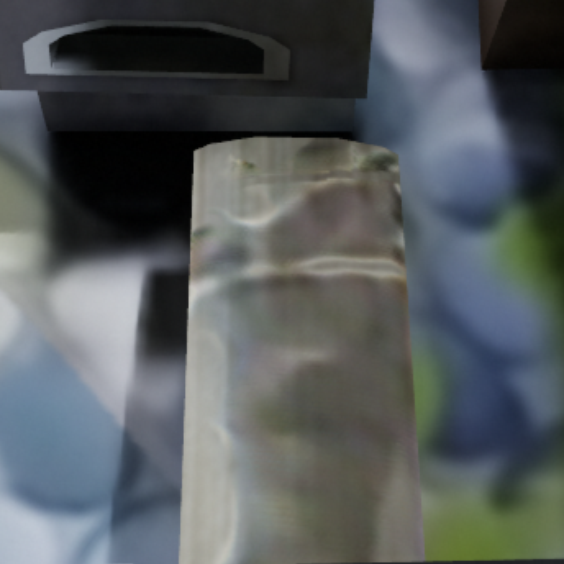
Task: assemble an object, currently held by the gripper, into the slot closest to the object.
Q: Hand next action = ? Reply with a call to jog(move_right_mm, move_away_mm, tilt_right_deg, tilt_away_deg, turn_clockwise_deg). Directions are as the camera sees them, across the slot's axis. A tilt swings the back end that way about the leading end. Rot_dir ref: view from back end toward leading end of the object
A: jog(-32.7, -17.3, -2, -13, 0)
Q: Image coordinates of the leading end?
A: (296, 154)
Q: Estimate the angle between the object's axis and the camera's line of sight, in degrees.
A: 37°
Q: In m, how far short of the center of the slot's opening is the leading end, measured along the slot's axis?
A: 0.0057 m
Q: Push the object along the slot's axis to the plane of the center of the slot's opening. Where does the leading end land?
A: (296, 143)
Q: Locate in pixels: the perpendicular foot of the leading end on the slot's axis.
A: (154, 59)
